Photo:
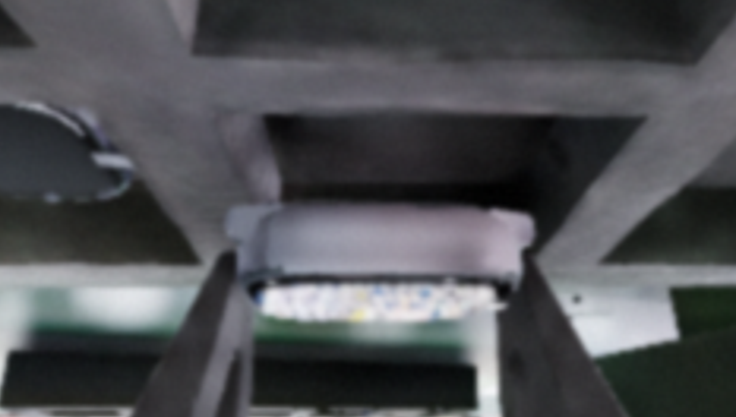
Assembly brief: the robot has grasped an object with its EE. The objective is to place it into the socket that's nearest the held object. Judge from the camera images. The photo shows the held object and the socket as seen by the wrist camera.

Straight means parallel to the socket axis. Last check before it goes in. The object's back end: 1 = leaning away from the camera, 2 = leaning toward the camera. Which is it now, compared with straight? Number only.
1
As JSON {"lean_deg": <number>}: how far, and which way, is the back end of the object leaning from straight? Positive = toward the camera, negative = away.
{"lean_deg": -5}
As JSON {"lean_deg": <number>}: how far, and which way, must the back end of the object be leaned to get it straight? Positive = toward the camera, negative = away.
{"lean_deg": 5}
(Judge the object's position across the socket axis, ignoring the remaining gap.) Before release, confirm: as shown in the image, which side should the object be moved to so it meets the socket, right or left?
Right
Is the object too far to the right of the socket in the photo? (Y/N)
N
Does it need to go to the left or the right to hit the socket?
right
